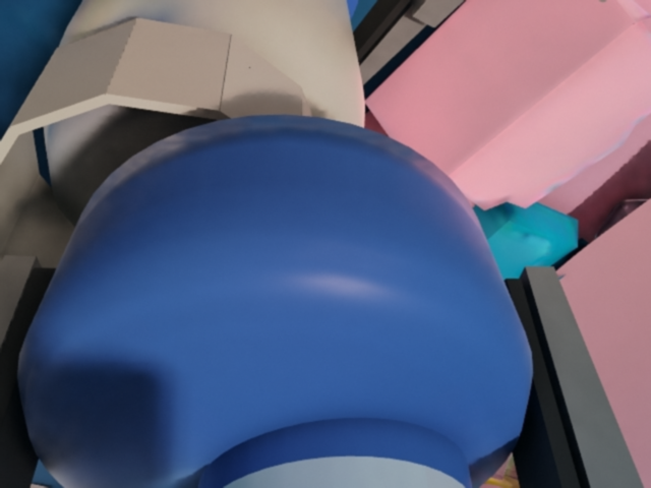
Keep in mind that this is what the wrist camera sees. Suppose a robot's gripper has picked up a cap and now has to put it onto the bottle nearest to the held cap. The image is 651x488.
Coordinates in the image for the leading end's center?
(283, 294)
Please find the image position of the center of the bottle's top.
(161, 249)
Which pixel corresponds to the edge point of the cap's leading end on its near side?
(320, 116)
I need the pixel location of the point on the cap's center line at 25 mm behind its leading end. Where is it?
(282, 449)
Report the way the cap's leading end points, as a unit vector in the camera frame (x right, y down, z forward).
[-0.05, -0.67, 0.74]
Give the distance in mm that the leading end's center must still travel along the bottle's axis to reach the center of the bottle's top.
9.0 mm
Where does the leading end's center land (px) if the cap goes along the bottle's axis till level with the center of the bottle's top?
(283, 251)
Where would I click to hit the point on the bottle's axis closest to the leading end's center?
(151, 292)
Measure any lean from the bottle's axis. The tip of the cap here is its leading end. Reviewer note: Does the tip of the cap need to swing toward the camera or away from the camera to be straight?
The tip needs to swing 2° toward the camera.
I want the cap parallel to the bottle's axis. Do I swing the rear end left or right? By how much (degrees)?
right, 1°
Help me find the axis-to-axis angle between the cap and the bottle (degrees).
2°
